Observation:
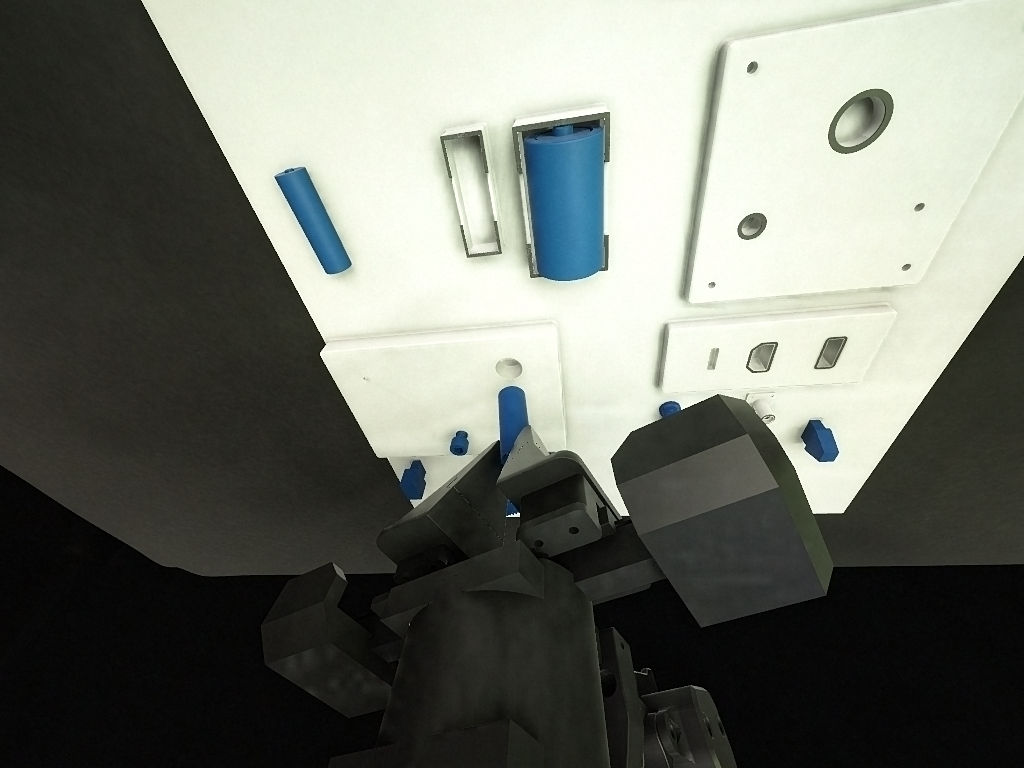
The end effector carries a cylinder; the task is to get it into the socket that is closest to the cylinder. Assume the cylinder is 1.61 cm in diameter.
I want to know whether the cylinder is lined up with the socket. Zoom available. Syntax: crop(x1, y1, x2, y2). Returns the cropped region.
crop(480, 330, 610, 460)
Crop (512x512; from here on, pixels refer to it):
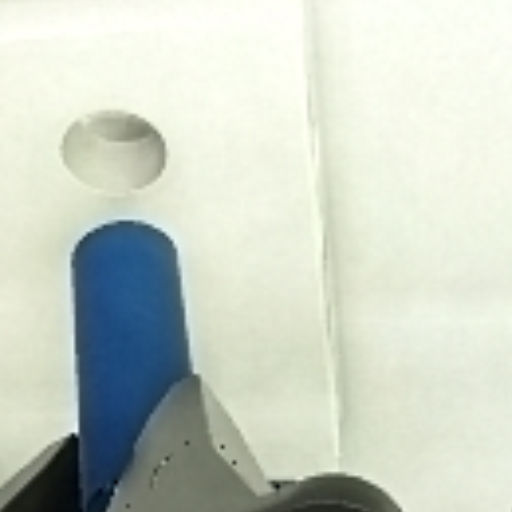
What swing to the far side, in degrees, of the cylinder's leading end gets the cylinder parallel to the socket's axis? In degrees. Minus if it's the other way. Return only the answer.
-1
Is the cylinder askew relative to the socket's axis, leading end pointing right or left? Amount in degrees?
left, 7°
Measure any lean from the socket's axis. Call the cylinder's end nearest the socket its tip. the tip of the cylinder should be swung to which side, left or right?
right
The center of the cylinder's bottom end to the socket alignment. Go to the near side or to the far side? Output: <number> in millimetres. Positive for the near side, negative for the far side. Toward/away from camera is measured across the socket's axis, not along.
3.1
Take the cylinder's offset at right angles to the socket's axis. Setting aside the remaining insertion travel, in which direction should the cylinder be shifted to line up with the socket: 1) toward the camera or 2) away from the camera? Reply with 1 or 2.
1
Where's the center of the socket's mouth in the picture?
[113, 153]
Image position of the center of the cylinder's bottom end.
[124, 259]
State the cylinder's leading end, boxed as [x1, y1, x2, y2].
[71, 218, 178, 298]
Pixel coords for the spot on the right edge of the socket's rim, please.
[166, 159]
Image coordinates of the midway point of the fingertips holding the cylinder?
[150, 423]
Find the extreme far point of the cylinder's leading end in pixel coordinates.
[119, 298]
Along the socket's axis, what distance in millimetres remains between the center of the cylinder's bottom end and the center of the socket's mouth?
20.8 mm
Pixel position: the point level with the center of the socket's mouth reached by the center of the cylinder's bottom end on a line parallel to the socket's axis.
[134, 171]
